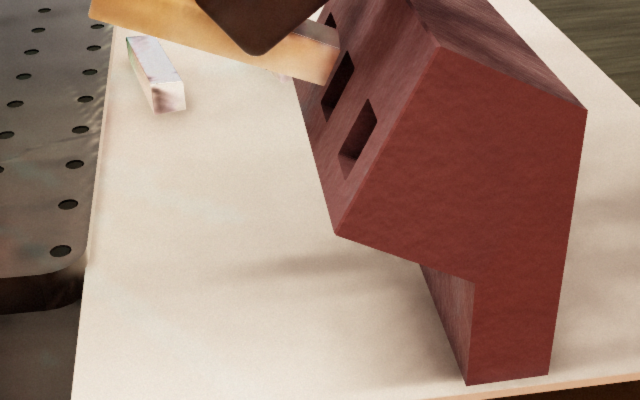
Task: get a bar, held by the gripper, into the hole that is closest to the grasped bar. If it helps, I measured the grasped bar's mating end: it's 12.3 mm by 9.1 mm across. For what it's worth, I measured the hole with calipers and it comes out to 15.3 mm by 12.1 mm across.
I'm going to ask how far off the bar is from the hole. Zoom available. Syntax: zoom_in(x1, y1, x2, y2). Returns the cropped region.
zoom_in(130, 0, 430, 300)
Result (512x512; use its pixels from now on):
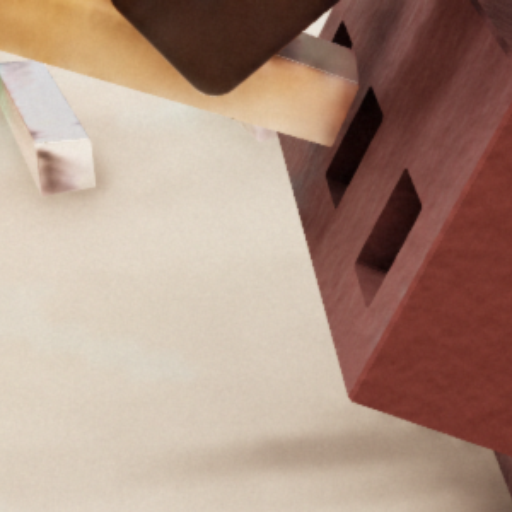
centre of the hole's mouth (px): (353,146)
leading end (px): (345,99)
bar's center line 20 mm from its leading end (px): (211,57)
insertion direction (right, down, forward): [0.89, 0.32, 0.32]
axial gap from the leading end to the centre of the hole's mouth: 3.3 mm
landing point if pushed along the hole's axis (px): (365,108)

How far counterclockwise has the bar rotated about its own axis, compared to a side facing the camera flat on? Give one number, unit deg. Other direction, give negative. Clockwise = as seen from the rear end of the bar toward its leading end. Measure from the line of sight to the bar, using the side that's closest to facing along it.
-30

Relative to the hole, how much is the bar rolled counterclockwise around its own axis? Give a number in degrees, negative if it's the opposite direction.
-13

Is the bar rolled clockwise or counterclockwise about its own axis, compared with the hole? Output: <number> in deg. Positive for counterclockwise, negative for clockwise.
-13

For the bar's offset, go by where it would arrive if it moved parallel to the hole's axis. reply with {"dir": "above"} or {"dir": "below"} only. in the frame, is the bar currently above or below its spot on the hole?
{"dir": "above"}

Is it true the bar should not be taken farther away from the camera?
Yes

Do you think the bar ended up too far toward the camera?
No

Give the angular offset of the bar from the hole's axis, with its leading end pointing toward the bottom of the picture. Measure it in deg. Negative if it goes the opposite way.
-5
